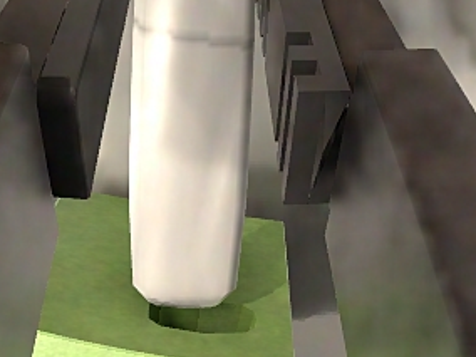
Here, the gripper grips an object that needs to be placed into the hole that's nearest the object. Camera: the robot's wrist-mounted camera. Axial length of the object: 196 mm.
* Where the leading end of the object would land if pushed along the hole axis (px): [182, 307]
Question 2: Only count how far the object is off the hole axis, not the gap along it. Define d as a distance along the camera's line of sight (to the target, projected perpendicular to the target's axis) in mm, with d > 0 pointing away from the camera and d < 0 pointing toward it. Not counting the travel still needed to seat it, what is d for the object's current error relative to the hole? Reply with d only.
1.9
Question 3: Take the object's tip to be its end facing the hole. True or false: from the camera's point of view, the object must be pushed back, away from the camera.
False
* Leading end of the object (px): [183, 301]
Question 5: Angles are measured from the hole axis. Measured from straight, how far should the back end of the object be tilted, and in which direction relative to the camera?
7°, away from the camera
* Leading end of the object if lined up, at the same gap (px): [203, 310]
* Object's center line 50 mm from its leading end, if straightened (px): [219, 63]
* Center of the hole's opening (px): [202, 315]
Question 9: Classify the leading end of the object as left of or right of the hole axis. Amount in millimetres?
Left, 4.0 mm
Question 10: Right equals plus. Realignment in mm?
4.0 mm
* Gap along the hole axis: 1.4 mm
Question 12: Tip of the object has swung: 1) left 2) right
2
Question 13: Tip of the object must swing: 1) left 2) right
1
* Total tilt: 8 degrees
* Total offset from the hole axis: 4.4 mm
